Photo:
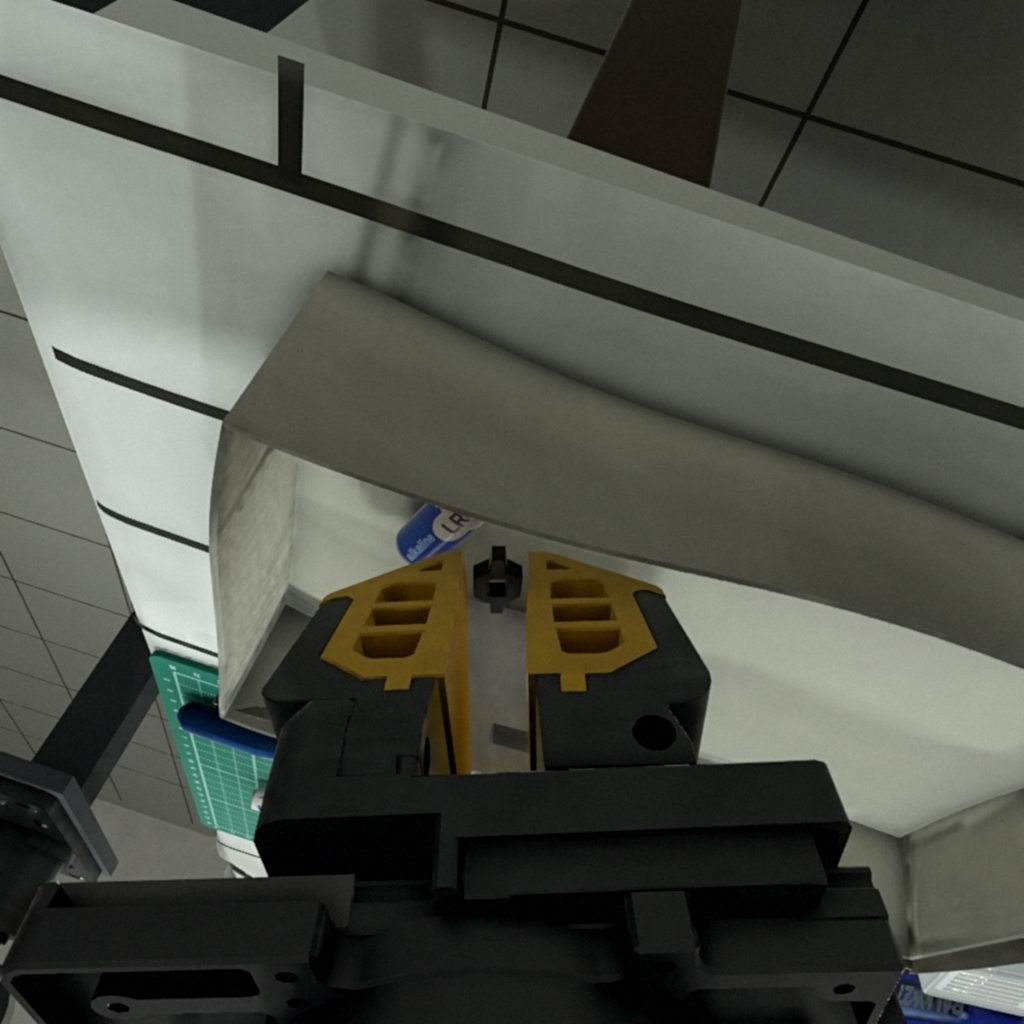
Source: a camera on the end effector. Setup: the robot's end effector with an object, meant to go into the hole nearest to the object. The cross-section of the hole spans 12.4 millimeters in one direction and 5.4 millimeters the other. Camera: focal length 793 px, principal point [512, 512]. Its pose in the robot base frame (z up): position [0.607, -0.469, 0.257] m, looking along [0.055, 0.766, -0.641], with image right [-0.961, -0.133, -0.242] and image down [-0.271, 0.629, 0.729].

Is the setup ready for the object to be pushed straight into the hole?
Not yet. Swing the object's rear end 5° further from the camera, pivoting on its leading end. Roll it 16° clockwise, as seen from its rear end. Shift the object 6.9 mm to the right and 19.3 mm nearer to the camera. Then slide it straight in.
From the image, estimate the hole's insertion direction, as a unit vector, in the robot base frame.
[-0.09, 1.00, 0.00]
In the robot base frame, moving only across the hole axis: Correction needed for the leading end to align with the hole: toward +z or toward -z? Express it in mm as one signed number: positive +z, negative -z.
17.7
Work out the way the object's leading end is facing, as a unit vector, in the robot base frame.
[-0.08, 0.99, -0.08]
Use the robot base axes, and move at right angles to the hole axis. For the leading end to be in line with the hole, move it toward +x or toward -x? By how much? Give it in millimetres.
-x, 10.2 mm
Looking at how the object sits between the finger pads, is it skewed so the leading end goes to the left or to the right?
Left
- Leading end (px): [496, 606]
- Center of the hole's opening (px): [513, 738]
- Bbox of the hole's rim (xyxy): [487, 722, 540, 754]
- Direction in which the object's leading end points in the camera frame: [-0.04, 0.59, 0.81]
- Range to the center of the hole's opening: 20.8 cm
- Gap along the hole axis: 29.5 mm
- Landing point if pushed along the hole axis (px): [492, 668]
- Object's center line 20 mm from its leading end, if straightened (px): [499, 556]
